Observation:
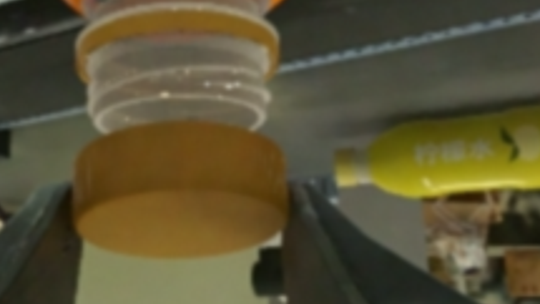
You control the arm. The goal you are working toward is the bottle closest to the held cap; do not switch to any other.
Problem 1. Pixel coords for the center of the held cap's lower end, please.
x=179, y=168
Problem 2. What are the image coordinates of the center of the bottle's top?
x=179, y=122
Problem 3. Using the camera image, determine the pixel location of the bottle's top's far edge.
x=179, y=144
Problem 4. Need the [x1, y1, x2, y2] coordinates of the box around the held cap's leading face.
[72, 120, 285, 206]
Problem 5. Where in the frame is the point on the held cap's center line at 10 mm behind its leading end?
x=180, y=219
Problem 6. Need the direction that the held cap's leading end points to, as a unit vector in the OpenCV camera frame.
[-0.02, -0.90, 0.43]
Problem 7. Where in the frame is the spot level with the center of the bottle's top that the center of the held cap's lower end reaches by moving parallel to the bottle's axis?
x=177, y=119
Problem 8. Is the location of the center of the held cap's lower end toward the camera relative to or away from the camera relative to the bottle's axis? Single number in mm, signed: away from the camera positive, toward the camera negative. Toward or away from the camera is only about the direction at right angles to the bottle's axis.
-2.2
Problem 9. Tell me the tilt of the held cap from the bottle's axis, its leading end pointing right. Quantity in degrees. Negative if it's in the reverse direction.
-0.3
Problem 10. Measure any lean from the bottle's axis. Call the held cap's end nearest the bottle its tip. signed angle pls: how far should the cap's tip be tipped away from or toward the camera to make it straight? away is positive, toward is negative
-11.3°
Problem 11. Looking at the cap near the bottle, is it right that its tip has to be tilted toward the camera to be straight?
Yes
